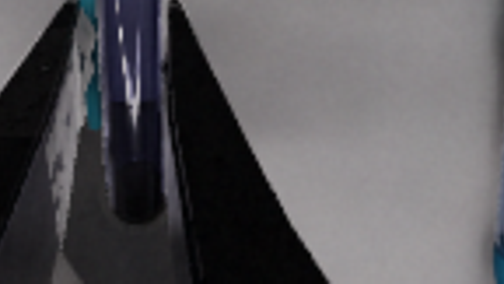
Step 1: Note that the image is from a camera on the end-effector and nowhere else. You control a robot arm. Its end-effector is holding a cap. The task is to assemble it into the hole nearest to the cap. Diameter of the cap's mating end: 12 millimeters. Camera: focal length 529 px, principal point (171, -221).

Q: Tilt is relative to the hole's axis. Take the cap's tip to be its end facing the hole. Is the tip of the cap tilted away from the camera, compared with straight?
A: No
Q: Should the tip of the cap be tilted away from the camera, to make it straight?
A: Yes
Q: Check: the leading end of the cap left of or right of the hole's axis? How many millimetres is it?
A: 0.4 mm left
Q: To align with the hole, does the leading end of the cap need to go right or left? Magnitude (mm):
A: 0.4 mm right
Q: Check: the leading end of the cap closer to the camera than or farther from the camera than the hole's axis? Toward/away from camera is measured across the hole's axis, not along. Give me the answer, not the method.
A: Closer
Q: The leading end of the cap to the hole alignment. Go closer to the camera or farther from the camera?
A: Farther
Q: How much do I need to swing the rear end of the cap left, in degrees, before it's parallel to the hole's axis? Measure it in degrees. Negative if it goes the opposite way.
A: -1.0
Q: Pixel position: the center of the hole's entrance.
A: (138, 190)
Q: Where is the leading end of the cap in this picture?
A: (136, 189)
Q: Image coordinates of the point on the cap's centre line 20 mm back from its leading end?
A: (133, 105)
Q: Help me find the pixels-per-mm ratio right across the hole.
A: 4.9
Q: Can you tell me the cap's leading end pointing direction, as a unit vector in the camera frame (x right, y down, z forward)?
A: [0.01, 0.97, 0.23]
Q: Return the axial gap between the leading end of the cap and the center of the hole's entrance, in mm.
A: 4.1
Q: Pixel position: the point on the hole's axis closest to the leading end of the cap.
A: (138, 175)
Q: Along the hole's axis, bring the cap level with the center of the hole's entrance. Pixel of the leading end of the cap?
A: (136, 203)
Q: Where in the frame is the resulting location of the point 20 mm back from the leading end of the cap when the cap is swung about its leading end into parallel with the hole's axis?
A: (135, 111)
